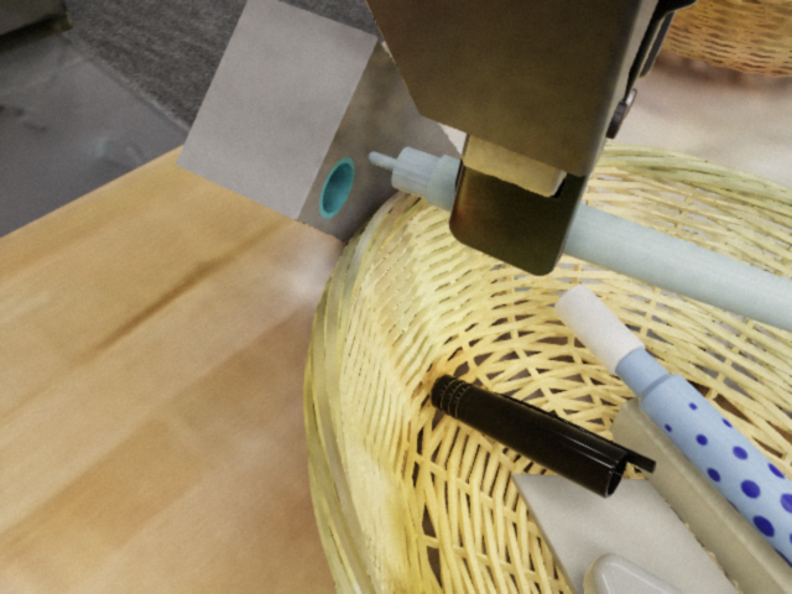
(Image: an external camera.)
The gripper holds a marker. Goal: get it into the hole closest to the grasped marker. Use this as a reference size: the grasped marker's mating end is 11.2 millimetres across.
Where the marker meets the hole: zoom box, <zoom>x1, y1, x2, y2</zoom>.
<zoom>280, 30, 470, 220</zoom>
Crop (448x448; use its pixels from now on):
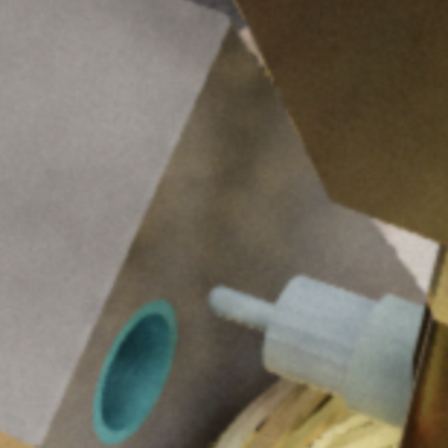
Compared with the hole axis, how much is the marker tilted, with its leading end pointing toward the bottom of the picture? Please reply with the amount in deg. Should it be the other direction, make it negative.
3
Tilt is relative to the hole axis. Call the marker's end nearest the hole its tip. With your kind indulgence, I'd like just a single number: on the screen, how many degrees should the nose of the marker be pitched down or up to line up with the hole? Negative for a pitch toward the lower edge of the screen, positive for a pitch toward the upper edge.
+3°
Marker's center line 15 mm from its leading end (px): (352, 347)
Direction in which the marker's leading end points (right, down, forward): [-0.90, -0.37, 0.25]
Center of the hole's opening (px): (136, 373)
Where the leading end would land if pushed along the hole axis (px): (169, 279)
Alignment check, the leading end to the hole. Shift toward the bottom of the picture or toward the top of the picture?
Down
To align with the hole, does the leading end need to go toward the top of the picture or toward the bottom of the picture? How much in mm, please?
Down, 9.4 mm
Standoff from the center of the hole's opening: 4.4 mm
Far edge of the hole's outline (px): (160, 381)
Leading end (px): (208, 296)
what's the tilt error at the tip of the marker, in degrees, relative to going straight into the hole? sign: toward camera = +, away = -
+2°
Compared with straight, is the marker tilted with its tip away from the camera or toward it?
It's tilted with its tip toward the camera.
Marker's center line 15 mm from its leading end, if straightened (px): (348, 354)
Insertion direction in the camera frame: [-0.86, -0.41, 0.29]
